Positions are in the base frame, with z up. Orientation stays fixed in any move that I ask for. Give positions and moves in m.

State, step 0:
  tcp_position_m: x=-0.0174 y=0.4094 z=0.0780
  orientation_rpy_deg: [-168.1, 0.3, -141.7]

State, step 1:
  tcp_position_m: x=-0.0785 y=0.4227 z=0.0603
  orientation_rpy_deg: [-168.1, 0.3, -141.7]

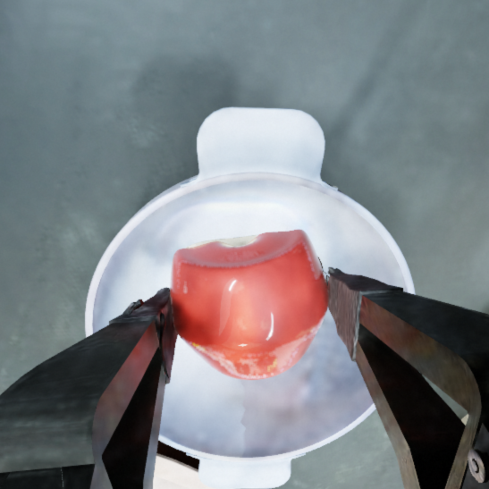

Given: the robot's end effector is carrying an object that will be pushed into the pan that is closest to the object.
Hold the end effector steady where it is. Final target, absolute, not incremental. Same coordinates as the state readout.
x=-0.0785 y=0.4227 z=0.0603
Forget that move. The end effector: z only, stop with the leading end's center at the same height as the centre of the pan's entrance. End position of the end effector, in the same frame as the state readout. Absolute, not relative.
x=-0.0785 y=0.4227 z=0.0574
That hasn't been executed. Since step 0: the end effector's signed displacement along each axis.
x=-0.0611 y=0.0133 z=-0.0177
